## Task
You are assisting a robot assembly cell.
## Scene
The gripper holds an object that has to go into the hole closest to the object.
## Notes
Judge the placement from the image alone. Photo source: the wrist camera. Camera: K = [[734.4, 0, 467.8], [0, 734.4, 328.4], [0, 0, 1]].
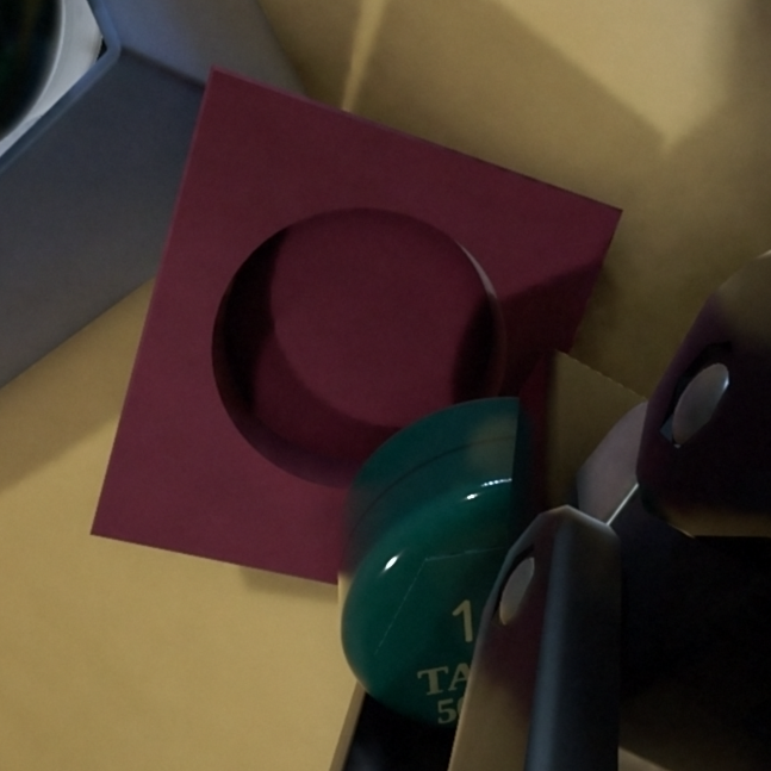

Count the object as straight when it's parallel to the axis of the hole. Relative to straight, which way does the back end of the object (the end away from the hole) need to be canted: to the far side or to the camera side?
Camera side
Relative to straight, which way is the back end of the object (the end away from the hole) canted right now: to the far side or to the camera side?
Far side
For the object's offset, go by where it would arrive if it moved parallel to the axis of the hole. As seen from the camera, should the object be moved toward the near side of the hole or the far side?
near
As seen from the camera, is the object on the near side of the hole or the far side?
far
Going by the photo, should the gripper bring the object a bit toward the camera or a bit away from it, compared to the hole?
A bit toward the camera, 22.2 mm.
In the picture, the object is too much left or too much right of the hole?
Too much right
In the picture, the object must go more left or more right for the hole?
More left
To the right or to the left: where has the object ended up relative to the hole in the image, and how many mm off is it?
To the right, 10.5 mm
